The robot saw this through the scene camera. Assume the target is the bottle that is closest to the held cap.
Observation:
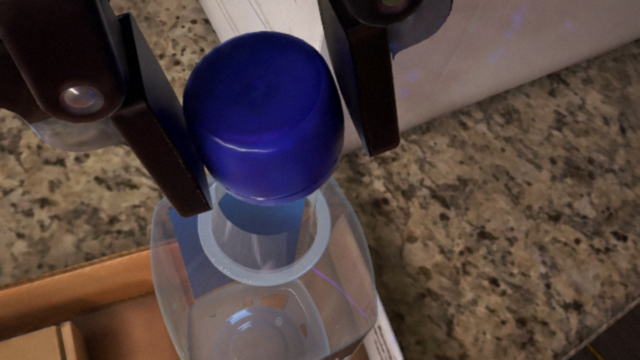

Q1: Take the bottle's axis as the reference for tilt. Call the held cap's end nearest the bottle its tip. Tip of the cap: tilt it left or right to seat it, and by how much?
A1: Left by 12.4°
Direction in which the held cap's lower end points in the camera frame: [0.12, 0.46, 0.88]
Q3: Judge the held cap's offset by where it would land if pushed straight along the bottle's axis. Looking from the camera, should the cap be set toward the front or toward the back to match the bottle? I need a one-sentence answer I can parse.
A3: It should be set toward the front.
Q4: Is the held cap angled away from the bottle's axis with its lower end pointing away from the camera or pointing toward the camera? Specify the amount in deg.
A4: 0.0 deg
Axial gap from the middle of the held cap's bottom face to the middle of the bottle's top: 7 mm
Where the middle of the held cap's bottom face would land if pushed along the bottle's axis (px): [275, 160]
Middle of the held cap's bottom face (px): [276, 145]
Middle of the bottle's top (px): [266, 188]
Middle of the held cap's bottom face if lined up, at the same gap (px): [267, 174]
